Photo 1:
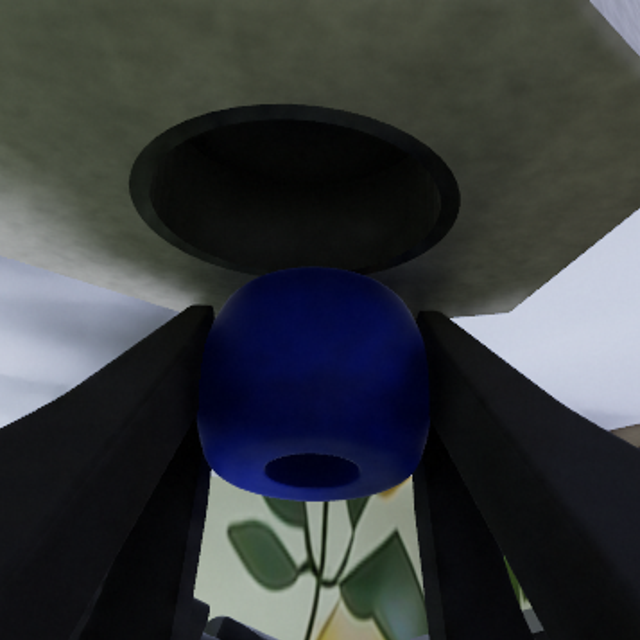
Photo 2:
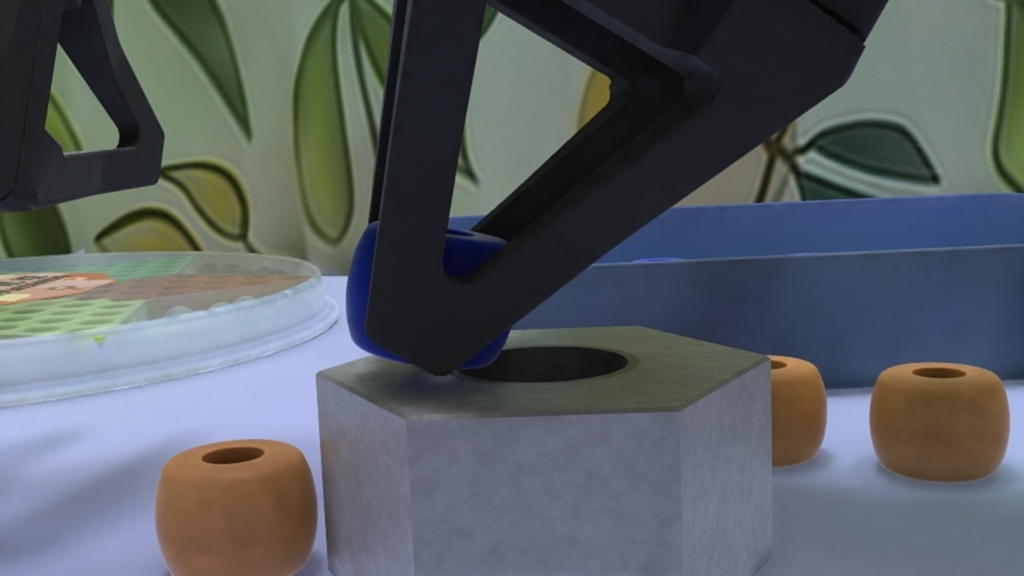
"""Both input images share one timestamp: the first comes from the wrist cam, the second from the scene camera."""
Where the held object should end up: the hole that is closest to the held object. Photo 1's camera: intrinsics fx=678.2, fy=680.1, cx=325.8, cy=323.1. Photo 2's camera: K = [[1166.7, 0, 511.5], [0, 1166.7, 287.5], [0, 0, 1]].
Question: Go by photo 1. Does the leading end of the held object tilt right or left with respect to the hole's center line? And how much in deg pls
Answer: 0.3° left
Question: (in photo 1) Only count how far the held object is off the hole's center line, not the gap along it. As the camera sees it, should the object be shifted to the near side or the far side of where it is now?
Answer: the near side
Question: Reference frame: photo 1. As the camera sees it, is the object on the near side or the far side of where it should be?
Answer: the far side
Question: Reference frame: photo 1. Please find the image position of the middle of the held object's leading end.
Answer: (316, 317)
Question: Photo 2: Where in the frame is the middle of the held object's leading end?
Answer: (422, 354)
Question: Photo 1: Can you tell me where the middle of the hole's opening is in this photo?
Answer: (295, 211)
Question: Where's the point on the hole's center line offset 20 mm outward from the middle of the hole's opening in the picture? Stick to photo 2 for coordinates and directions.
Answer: (537, 248)
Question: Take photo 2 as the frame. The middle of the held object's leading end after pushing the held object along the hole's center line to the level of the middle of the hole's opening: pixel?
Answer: (423, 375)
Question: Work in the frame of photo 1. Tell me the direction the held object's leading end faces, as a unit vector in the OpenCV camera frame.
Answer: [0.01, -0.84, 0.54]
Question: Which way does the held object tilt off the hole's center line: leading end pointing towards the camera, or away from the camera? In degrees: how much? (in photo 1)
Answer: 11.5° away
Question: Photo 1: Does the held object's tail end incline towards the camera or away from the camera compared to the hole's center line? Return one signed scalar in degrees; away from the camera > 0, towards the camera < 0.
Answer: -11.5
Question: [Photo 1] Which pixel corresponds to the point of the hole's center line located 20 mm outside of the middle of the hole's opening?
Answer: (285, 397)
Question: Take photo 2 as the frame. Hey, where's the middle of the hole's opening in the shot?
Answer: (541, 363)
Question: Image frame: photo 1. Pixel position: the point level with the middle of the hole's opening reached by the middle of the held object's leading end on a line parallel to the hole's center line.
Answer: (317, 292)
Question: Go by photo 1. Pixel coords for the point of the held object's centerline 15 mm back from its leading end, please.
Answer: (313, 422)
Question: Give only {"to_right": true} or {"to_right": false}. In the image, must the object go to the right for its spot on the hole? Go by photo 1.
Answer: {"to_right": false}
